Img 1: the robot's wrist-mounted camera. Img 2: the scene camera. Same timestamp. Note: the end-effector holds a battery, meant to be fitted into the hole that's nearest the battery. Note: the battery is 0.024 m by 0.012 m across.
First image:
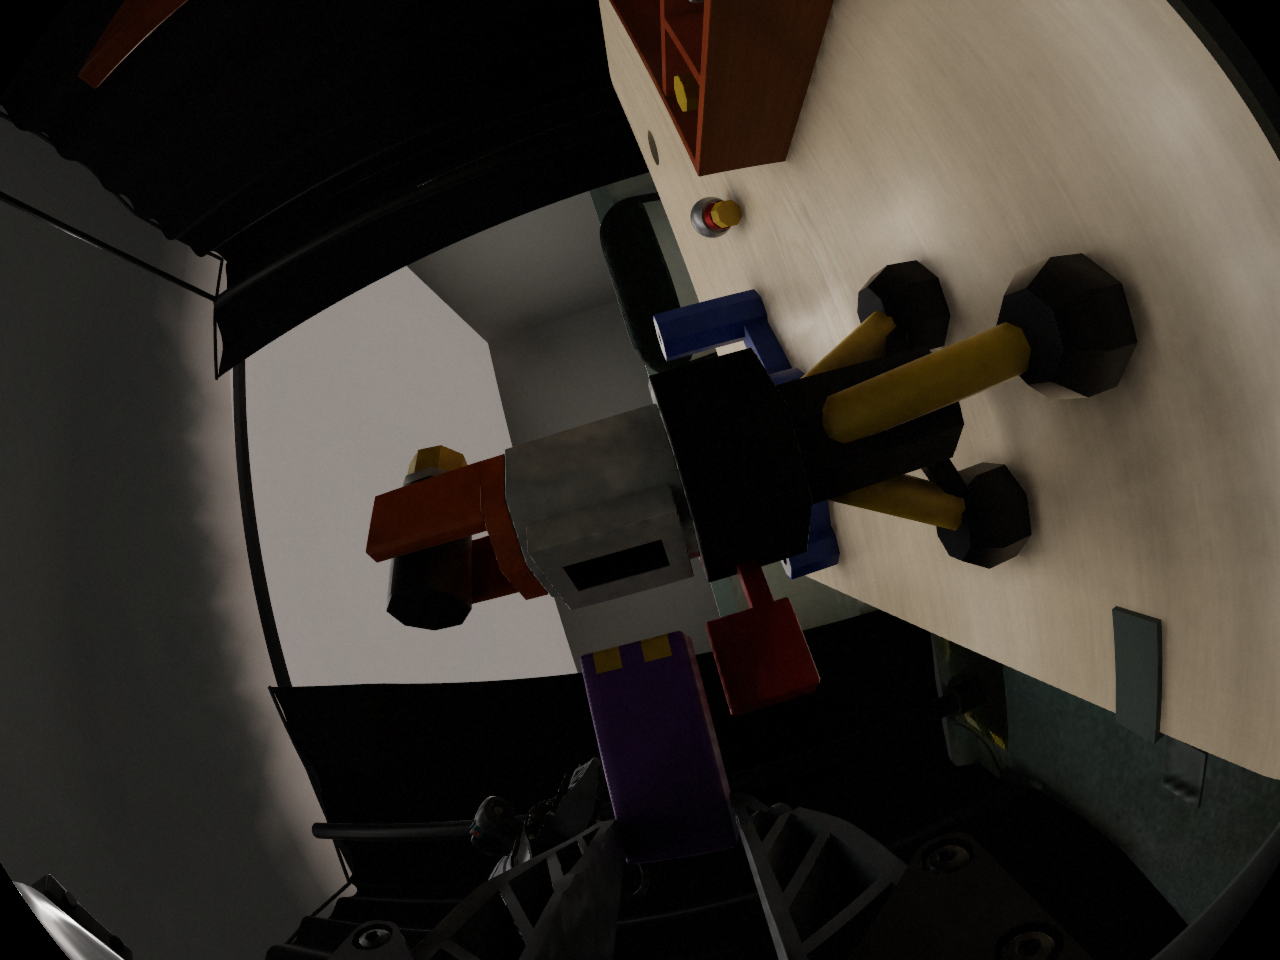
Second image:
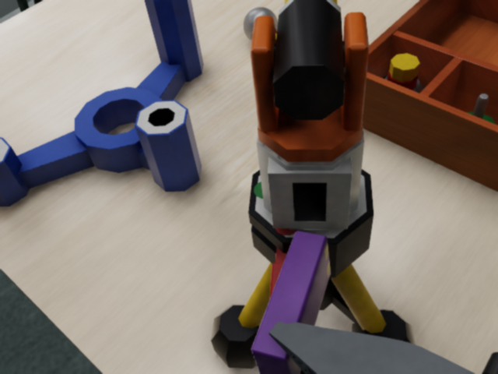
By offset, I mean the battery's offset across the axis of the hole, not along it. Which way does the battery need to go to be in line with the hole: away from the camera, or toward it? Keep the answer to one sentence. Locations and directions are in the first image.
It needs to go away from the camera.
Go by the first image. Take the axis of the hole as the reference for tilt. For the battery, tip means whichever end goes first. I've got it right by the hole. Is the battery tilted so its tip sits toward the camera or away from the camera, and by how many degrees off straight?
Tip toward the camera, 15°
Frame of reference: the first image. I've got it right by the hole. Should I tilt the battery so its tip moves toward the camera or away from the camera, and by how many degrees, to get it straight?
Tip away from the camera, 15°
